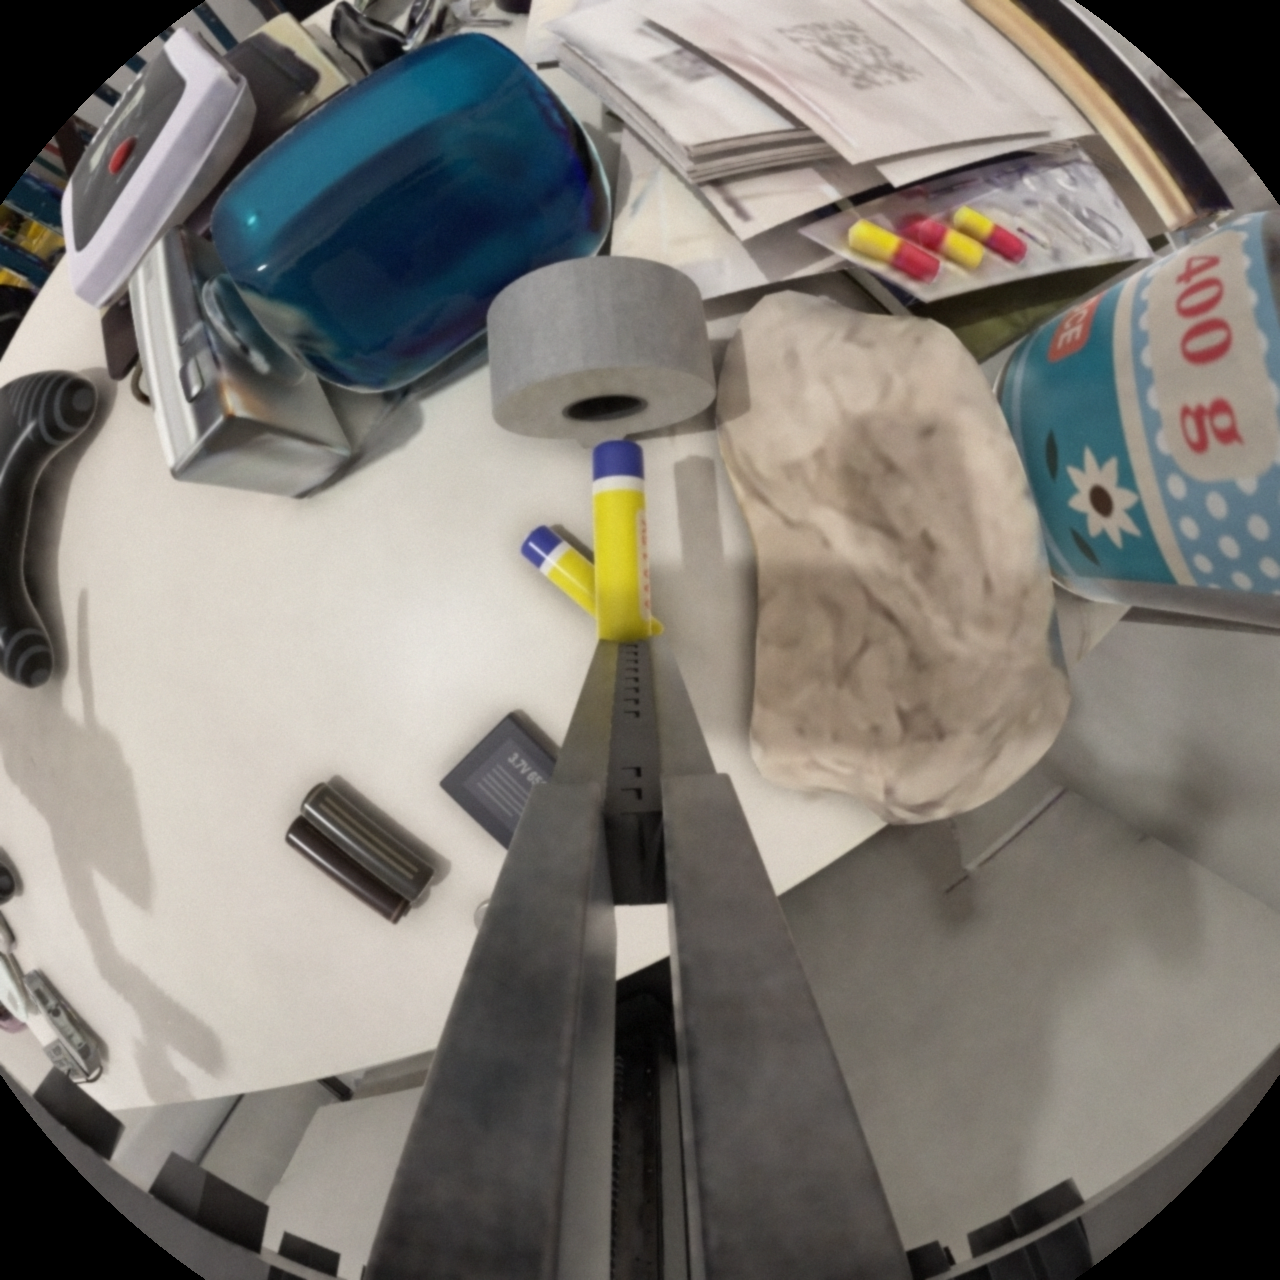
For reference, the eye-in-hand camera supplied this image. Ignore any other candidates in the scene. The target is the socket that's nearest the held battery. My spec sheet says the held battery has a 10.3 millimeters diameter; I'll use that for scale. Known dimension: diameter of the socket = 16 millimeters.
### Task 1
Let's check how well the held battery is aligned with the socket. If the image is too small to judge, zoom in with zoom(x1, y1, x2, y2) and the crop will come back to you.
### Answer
zoom(460, 290, 800, 630)
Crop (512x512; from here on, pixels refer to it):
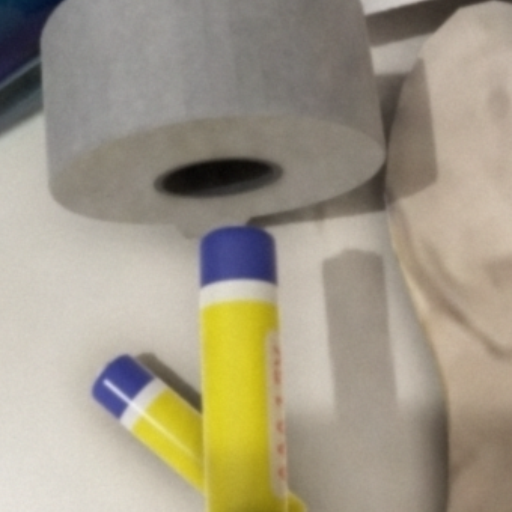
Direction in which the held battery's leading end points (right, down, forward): [-0.04, -1.00, -0.01]
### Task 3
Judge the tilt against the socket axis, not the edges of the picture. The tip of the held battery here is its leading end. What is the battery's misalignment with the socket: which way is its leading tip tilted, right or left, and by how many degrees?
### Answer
Right, 4 degrees
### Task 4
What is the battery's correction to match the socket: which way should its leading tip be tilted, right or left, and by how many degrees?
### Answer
Left, 4 degrees
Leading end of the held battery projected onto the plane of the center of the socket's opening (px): [230, 165]
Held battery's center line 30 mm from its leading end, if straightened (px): [261, 451]
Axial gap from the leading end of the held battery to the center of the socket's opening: 9.0 mm
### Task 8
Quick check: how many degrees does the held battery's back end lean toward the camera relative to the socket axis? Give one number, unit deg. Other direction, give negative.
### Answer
7
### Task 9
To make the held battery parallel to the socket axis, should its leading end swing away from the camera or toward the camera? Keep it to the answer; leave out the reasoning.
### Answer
Toward
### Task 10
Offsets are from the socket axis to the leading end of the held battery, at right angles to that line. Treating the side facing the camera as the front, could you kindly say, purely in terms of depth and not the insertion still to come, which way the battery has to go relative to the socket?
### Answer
Toward the back
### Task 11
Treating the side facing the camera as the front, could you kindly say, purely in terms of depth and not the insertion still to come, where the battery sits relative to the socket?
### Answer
In front of it
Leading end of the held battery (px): [237, 228]
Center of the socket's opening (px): [218, 179]
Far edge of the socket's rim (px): [220, 195]
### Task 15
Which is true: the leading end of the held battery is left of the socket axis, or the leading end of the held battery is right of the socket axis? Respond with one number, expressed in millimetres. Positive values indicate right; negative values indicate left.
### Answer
1.8
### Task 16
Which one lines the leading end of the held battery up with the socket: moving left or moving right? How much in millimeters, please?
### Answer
Left, 1.8 mm
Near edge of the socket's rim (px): [215, 160]
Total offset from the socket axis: 5.6 mm
